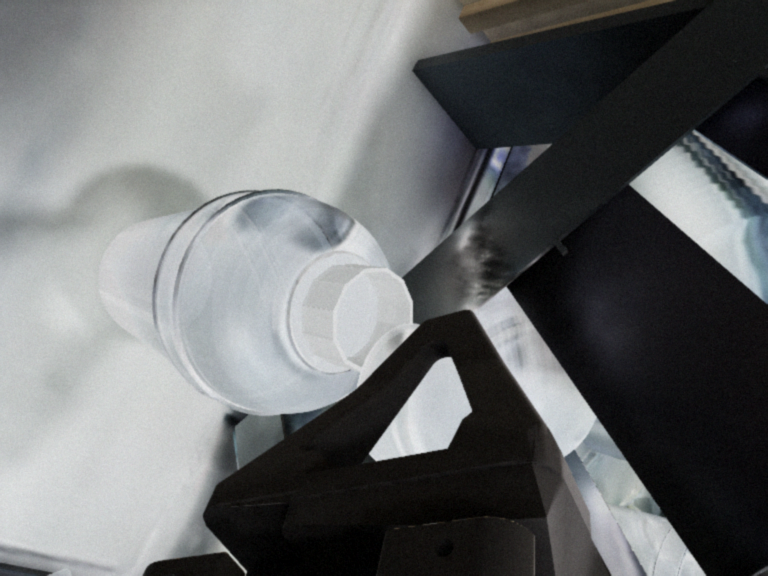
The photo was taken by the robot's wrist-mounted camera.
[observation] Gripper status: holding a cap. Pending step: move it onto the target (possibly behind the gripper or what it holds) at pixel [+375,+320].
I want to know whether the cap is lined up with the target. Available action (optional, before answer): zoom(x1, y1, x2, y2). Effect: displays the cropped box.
zoom(190, 206, 560, 576)
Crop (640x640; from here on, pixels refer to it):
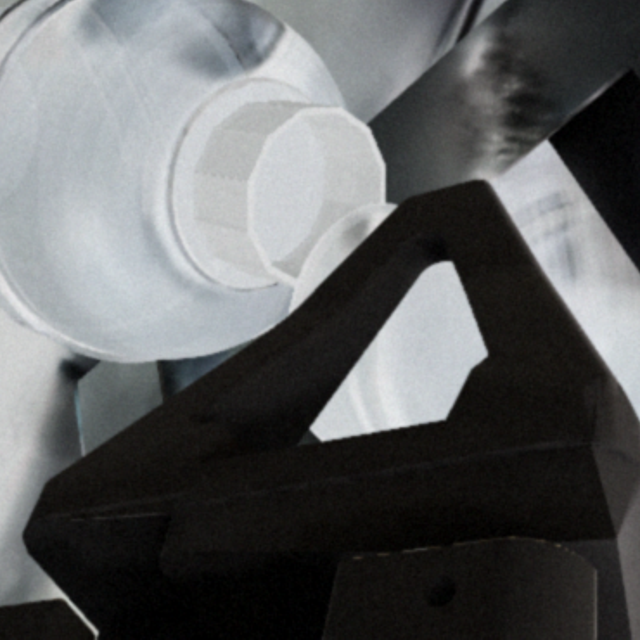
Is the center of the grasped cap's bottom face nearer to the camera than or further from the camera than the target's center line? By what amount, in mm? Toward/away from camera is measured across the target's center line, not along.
Nearer, 6.8 mm
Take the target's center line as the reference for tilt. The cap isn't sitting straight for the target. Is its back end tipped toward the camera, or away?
Away
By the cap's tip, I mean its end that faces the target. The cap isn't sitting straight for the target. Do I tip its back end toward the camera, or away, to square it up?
Toward
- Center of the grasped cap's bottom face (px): (377, 327)
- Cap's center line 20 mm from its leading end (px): (470, 345)
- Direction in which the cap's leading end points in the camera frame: [-0.71, -0.03, 0.70]
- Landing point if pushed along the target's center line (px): (268, 293)
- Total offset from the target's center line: 21.4 mm
